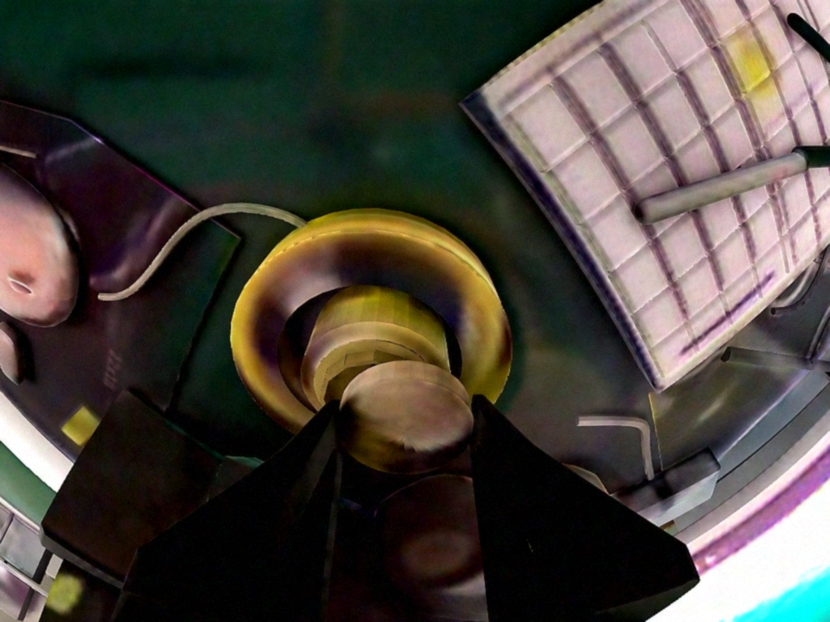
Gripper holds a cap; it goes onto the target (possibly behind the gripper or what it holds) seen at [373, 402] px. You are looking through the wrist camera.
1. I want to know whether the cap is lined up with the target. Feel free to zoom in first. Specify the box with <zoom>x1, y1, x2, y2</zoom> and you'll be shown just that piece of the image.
<zoom>240, 230, 530, 520</zoom>
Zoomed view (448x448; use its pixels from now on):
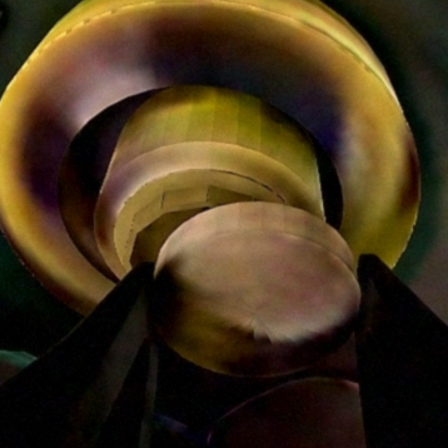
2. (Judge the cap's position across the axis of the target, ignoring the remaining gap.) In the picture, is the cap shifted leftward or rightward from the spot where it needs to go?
It's shifted rightward.
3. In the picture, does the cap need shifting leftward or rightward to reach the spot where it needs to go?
It needs shifting leftward.
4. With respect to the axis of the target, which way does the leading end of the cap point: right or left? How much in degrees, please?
right, 0.2°
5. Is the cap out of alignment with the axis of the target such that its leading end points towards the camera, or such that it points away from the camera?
away
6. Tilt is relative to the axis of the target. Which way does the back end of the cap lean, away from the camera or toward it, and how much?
Toward the camera, 2.9 degrees.
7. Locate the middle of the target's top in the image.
[206, 266]
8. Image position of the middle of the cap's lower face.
[255, 282]
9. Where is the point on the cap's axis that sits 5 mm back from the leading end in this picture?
[255, 300]
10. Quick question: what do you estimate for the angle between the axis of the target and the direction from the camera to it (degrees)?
45.0°
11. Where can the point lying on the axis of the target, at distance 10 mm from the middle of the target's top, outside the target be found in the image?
[203, 303]
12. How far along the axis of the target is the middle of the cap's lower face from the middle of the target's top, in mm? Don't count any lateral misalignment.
3.9 mm
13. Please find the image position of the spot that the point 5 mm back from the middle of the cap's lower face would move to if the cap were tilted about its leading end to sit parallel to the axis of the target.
[255, 301]
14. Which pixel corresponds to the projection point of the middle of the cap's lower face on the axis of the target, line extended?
[205, 280]
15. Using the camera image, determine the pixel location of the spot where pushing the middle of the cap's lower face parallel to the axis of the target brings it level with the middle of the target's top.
[255, 269]
